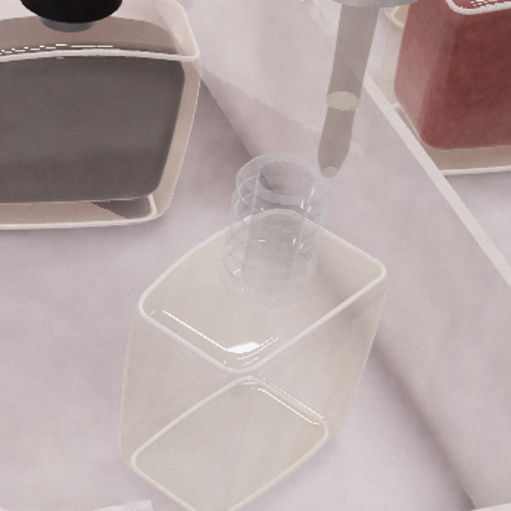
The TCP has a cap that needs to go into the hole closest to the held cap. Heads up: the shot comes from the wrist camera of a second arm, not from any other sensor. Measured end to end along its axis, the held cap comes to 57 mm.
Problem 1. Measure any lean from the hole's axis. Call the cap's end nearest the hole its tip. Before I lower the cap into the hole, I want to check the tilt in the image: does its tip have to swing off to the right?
No
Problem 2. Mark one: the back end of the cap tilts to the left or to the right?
left
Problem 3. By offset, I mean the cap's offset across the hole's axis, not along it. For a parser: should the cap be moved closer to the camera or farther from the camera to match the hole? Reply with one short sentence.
It should be moved farther from the camera.
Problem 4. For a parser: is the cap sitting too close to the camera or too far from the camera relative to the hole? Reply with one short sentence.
It is too close to the camera.
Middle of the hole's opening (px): [285, 178]
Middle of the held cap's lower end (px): [329, 172]
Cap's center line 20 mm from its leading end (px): [357, 25]
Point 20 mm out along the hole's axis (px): [315, 34]
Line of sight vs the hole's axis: 53 degrees
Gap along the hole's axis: 3 mm
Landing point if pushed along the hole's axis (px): [325, 191]
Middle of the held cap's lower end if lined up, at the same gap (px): [289, 159]
